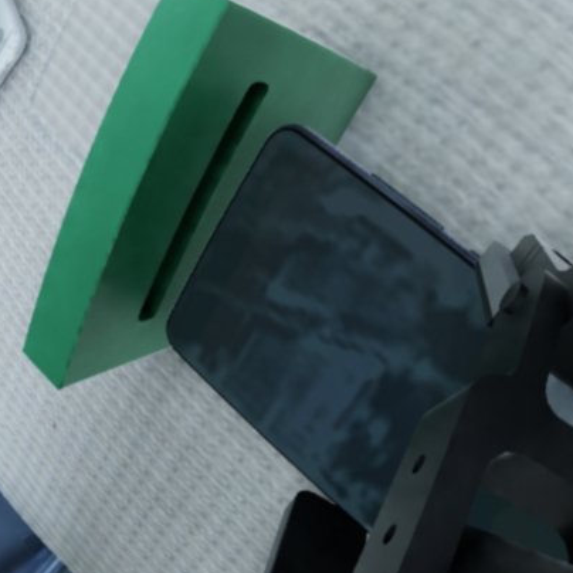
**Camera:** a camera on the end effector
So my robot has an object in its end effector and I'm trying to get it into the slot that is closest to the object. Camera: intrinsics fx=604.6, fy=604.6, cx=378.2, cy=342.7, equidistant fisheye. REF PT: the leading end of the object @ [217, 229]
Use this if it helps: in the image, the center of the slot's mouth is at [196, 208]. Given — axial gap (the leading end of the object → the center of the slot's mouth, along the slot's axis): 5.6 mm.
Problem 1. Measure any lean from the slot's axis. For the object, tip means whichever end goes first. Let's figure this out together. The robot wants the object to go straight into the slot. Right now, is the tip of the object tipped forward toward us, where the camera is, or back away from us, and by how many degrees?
Back away from us, 2 degrees.
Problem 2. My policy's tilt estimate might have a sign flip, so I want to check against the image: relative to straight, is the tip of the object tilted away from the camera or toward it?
The tip is tilted away from the camera.
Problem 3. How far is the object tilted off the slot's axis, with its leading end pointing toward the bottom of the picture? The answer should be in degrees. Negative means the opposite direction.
-3
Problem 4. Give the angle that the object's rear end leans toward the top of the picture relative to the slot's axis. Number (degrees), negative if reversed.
-3
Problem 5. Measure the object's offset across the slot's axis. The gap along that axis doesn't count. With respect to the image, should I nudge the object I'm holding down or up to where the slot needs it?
up
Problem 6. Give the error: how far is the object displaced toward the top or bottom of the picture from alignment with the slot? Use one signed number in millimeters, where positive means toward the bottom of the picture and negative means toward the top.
+1 mm
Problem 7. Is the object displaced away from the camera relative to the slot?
Yes
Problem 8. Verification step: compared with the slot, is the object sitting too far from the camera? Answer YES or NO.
YES
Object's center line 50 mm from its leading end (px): [351, 348]
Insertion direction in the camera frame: [-0.79, -0.60, 0.14]
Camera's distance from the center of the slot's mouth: 16.5 cm
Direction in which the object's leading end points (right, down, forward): [-0.75, -0.64, 0.18]
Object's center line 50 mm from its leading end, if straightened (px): [360, 339]
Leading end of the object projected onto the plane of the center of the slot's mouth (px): [203, 219]
